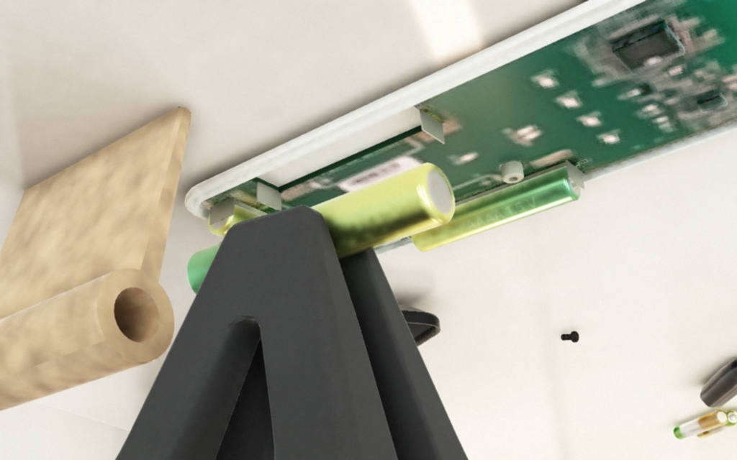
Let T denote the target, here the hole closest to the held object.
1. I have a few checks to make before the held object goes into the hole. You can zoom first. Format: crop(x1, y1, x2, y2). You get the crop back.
crop(0, 210, 220, 430)
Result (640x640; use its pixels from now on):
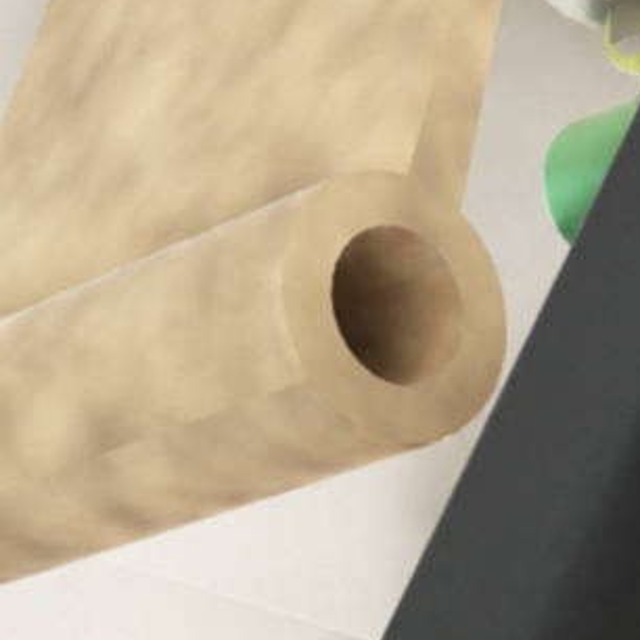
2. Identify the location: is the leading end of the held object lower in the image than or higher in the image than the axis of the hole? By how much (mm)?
higher, 2 mm
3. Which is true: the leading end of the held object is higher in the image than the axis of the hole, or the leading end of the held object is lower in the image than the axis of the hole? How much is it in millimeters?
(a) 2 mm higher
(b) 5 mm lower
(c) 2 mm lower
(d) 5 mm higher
a
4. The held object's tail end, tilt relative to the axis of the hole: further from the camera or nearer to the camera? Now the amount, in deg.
further, 0.1°
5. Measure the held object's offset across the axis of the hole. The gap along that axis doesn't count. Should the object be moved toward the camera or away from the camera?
away from the camera
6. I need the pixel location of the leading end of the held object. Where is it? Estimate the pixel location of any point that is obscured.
(583, 198)
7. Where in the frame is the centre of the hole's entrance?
(399, 304)
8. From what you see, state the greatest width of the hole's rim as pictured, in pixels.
164 px
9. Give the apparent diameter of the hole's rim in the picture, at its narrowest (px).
126 px
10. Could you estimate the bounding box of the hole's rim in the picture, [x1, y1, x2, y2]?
[331, 225, 463, 385]
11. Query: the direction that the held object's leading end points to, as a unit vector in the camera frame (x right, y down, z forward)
[-0.80, 0.28, 0.53]
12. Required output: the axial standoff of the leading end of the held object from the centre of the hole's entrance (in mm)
18 mm
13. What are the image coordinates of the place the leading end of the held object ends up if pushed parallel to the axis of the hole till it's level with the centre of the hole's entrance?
(357, 286)
